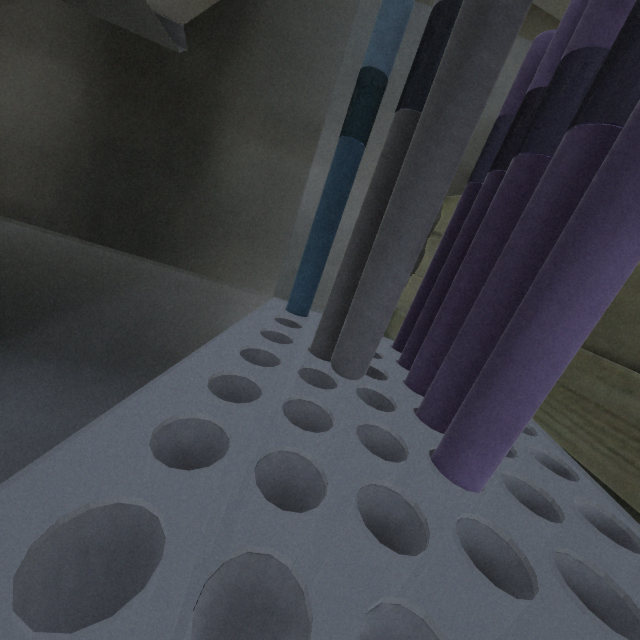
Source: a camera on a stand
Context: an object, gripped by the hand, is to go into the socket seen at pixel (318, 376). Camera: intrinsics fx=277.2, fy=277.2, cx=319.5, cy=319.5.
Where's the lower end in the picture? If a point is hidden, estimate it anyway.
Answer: (346, 370)
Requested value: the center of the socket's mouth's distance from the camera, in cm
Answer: 6.3 cm
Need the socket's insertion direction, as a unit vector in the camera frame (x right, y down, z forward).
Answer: [-0.32, 0.90, 0.29]
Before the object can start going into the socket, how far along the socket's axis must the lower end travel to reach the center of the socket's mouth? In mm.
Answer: 2.4 mm
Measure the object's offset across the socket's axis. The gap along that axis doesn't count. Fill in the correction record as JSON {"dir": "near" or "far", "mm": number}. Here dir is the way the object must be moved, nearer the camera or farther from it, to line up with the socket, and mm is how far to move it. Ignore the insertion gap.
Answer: {"dir": "near", "mm": 3.3}
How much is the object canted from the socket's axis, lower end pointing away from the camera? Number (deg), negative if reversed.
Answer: 7.6
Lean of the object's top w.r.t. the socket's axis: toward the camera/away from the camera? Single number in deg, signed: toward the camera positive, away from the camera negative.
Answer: 7.6
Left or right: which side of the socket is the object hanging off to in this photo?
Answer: right
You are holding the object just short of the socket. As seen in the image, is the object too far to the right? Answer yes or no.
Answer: Yes
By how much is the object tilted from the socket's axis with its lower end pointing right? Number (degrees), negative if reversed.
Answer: 0.4
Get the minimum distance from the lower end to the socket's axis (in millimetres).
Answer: 6.4
